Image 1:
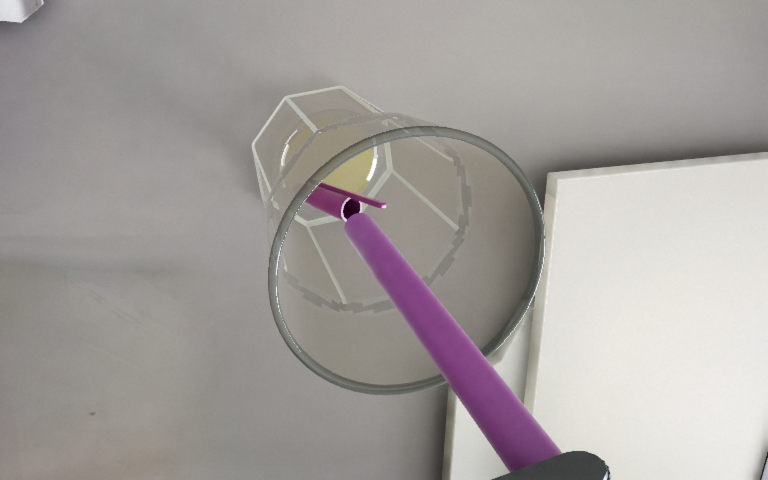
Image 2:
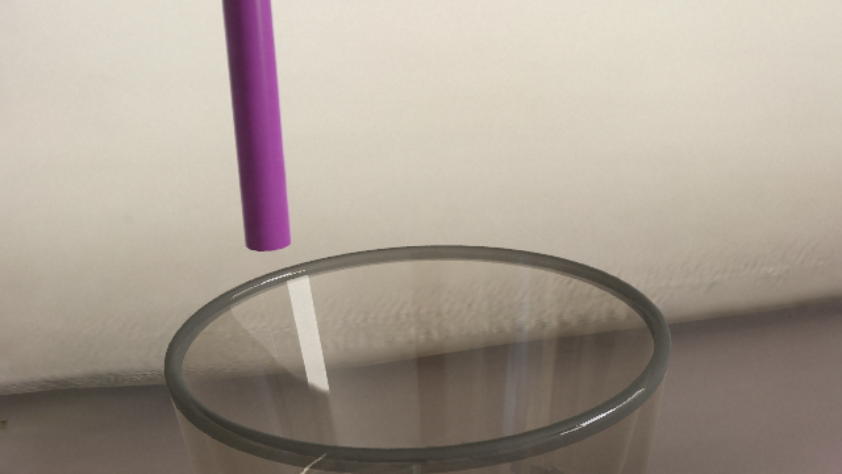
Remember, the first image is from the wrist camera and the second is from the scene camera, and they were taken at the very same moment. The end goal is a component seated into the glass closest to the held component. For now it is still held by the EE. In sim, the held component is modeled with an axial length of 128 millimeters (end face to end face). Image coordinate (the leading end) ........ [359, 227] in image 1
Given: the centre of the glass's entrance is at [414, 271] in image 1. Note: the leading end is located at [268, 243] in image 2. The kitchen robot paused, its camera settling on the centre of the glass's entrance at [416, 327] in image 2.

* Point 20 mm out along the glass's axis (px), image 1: [438, 301]
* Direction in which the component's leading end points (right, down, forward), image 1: [-0.31, -0.38, 0.87]
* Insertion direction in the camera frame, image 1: [-0.30, -0.38, 0.88]
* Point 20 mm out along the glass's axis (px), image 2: [410, 220]
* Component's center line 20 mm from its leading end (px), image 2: [259, 138]
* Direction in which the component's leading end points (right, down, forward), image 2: [0.04, 0.94, 0.33]
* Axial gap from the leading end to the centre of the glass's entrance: 12.4 mm
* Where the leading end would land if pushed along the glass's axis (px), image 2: [275, 305]
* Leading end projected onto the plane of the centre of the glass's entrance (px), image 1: [347, 211]
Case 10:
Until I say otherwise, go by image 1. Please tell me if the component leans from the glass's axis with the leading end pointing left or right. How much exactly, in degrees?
0°
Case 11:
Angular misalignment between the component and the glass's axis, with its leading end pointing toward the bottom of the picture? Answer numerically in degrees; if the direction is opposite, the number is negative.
0
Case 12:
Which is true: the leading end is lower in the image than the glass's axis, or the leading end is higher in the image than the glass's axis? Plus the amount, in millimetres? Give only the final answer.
21.7 mm higher
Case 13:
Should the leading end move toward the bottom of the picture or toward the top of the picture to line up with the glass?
Down
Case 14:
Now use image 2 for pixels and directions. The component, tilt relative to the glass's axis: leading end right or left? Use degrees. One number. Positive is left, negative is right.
1
